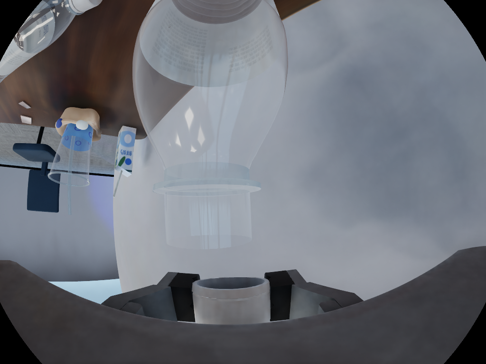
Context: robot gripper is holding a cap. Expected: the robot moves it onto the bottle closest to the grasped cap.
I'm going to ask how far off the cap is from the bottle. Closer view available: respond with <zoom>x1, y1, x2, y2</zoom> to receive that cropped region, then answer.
<zoom>110, 124, 350, 364</zoom>
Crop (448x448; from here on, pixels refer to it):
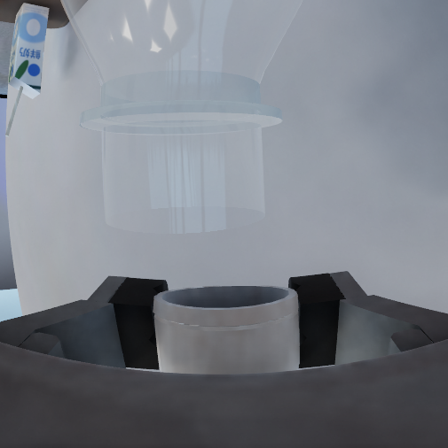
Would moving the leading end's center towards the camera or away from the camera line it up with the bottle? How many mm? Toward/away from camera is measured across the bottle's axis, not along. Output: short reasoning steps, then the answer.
Leading end at (225, 295), bottle at (181, 129)
Gap along the axis ≈ 35.2 mm
Pushed straight on, it lands at (217, 134)
Its miss has a component of 6.5 px away from the camera
Scale that way ≈ 0.42 px/mm
Offset = 6.5 / 0.42 = 15.5 mm
Answer: 15.5 mm towards
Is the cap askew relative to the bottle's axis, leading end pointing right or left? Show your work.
Leading end at (225, 295)
10 mm back along its center line: (227, 337)
If it were straight, that would be at (228, 333)
The difference has a component of 1.3 px left
At about 4.55 px/mm, that's 1.3 / 4.55 = 0.3 mm
Its tail end leans asin(0.3 / 10) = 2° that way, so its leading end points right
Answer: right
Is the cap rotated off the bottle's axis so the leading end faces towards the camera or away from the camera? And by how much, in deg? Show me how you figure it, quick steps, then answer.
Leading end at (225, 295)
10 mm back along its center line: (227, 337)
If it were straight, that would be at (228, 333)
The difference has a component of 4.4 px towards the camera
At about 2.07 px/mm, that's 4.4 / 2.07 = 2.1 mm
Its tail end leans asin(2.1 / 10) = 12° that way, so its leading end points away from the camera
Answer: 12 deg away
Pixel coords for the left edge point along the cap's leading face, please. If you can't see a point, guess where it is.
(153, 295)
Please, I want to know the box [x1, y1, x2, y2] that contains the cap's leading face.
[153, 284, 298, 309]
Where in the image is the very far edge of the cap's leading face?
(221, 285)
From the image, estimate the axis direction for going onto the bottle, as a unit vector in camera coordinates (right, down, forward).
[-0.05, -0.99, 0.14]
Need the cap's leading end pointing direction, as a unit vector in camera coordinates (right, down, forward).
[-0.05, -0.94, 0.35]
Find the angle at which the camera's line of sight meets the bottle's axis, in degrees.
85
